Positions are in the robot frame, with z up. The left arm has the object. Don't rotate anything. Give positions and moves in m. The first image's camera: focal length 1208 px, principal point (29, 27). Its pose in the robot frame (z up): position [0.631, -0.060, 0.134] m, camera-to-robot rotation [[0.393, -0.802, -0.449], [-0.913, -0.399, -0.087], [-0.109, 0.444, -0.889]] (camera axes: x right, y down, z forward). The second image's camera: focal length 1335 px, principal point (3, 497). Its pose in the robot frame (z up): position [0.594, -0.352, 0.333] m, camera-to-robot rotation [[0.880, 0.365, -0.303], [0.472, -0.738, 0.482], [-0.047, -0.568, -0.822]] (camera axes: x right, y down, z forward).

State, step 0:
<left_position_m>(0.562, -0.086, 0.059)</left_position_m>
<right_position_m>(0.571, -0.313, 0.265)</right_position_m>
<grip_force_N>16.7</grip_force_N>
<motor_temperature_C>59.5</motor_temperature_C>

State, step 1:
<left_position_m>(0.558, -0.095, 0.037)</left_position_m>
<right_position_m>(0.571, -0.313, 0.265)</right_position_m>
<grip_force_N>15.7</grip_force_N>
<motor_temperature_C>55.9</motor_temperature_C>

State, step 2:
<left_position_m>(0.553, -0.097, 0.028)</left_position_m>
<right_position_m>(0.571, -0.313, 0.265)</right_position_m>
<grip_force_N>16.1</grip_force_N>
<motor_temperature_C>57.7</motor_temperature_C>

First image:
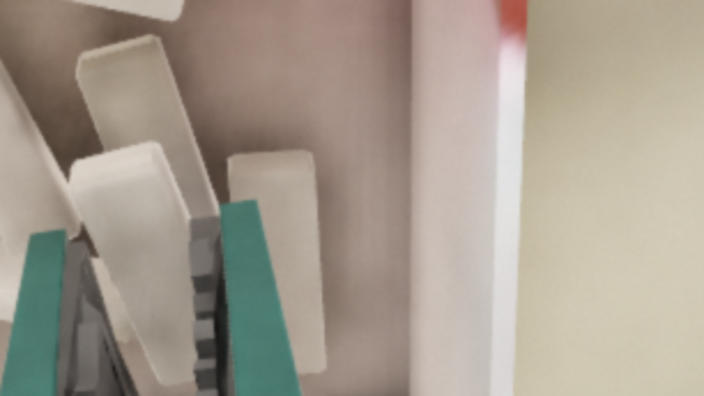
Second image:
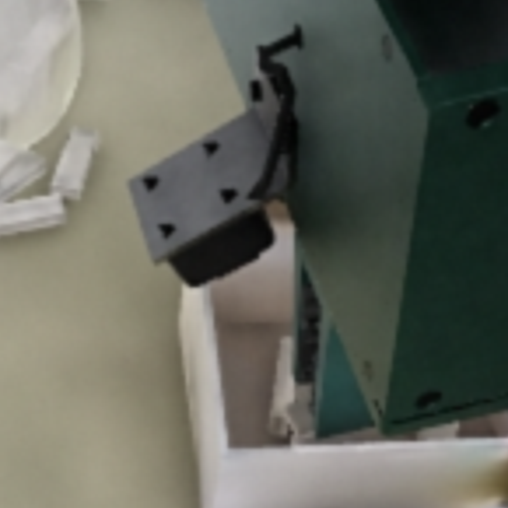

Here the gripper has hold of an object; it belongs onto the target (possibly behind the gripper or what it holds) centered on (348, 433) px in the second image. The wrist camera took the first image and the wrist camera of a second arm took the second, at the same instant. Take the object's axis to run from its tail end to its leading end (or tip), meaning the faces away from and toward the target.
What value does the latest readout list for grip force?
16.1 N
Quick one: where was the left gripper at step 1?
(0.558, -0.095, 0.037)
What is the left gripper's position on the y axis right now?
-0.097 m
